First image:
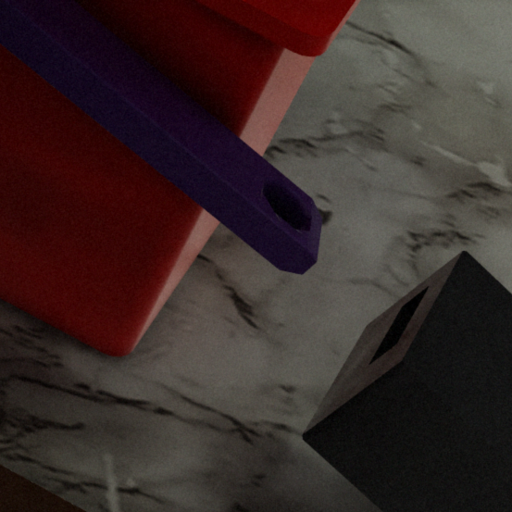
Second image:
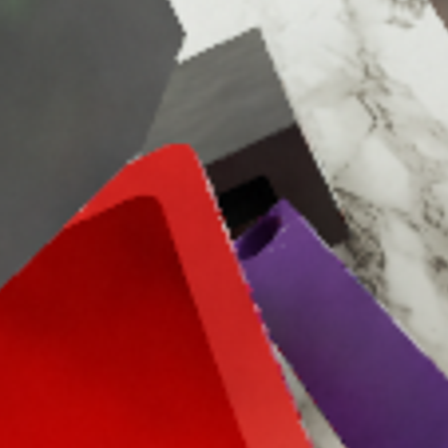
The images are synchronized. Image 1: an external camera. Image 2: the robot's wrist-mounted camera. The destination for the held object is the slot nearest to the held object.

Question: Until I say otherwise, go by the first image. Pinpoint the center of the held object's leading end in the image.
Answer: [313, 247]

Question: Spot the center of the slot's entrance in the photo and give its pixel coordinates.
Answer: [399, 324]

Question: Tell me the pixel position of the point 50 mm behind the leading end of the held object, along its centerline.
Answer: [60, 40]

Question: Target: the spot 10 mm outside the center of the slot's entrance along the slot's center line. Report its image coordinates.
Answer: [353, 282]

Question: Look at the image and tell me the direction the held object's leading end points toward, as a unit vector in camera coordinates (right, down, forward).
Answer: [0.72, 0.59, 0.36]

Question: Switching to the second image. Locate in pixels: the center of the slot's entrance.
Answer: [232, 208]

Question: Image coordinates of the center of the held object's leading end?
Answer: [257, 234]

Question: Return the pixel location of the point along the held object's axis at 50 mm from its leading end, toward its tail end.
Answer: [346, 347]

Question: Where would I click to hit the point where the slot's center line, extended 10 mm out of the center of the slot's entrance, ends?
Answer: [238, 232]

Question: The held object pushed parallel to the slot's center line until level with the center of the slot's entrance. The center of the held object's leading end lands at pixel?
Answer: [244, 188]

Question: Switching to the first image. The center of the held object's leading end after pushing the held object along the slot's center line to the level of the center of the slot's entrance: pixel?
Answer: [402, 330]

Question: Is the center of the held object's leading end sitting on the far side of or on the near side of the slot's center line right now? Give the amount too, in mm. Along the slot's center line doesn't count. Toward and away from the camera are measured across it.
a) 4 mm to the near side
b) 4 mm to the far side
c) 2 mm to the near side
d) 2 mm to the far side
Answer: a

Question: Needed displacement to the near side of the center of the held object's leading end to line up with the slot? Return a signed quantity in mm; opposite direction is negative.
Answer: -4

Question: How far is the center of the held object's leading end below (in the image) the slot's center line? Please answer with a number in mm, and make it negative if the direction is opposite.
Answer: 0

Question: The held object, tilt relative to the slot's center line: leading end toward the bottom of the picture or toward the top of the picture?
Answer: up

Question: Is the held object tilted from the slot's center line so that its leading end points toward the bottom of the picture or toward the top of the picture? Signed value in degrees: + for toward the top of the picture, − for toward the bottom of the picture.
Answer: +3

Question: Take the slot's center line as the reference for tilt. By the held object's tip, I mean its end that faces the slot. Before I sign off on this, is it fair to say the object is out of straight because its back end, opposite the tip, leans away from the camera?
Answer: No

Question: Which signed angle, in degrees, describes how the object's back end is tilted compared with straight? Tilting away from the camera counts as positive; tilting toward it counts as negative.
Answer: -9°

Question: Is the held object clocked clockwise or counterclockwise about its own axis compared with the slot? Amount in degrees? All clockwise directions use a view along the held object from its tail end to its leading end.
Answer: counterclockwise, 15°
